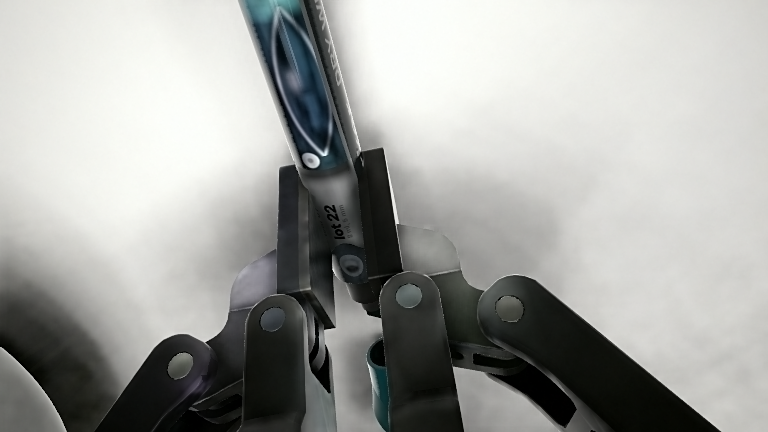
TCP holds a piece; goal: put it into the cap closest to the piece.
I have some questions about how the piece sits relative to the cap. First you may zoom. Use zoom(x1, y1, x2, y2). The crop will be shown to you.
zoom(300, 210, 500, 410)
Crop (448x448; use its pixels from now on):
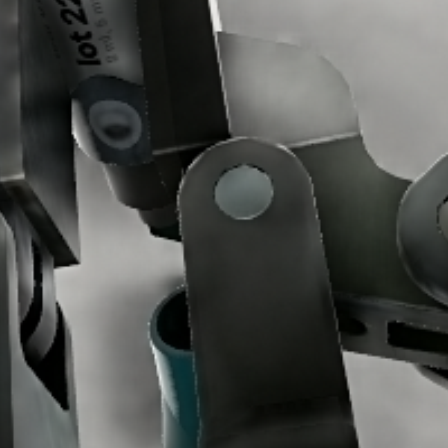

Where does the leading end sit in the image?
(177, 234)

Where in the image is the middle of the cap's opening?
(199, 316)

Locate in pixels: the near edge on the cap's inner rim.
(209, 347)

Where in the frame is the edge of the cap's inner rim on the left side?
(156, 331)

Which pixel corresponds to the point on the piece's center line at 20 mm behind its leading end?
(148, 139)

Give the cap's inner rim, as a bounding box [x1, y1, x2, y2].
[156, 284, 243, 350]

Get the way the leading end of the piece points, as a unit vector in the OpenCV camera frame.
[0.18, 0.75, 0.64]

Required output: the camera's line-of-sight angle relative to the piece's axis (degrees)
39.6

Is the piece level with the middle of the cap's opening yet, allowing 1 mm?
No

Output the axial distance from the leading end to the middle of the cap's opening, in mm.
18

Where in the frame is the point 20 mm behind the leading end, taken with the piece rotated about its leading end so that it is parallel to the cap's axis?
(141, 121)

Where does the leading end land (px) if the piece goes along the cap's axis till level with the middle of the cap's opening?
(206, 325)

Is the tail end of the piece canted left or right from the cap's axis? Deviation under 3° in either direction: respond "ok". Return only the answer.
ok

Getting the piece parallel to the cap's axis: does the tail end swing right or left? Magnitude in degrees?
0.5° left

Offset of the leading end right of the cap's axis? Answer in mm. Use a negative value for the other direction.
1

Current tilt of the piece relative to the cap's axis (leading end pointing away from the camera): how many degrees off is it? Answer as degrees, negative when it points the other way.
11.9

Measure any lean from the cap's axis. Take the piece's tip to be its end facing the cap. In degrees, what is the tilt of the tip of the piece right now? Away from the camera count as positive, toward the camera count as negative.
+11.9°

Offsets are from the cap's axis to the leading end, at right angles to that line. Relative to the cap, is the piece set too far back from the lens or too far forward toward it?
Too far forward toward the lens, 2 mm.

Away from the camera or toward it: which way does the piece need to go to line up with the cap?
away
